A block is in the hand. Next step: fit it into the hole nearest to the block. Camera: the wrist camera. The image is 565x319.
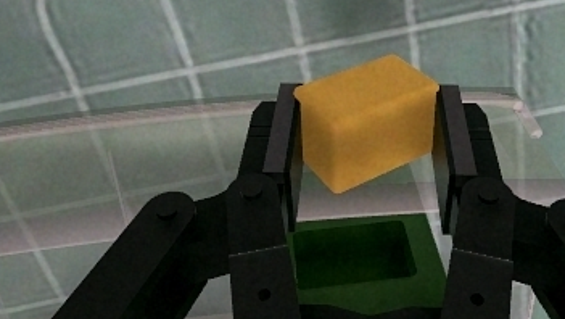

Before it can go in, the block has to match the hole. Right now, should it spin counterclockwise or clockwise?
clockwise

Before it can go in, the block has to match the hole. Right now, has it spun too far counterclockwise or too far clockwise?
counterclockwise

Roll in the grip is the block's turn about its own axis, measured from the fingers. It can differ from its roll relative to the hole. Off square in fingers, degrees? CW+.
-35°

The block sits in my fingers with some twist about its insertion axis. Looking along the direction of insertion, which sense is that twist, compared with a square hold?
Counterclockwise

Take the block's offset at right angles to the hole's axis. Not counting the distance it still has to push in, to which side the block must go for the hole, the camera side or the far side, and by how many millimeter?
To the camera side, 5 mm.

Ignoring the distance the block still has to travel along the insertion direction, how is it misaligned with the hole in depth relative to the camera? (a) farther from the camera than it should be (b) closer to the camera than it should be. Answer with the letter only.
a

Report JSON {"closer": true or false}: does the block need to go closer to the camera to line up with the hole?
{"closer": true}

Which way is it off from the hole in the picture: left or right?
Right

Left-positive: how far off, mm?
-5 mm

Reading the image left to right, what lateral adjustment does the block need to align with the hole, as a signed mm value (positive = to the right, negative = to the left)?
-5 mm
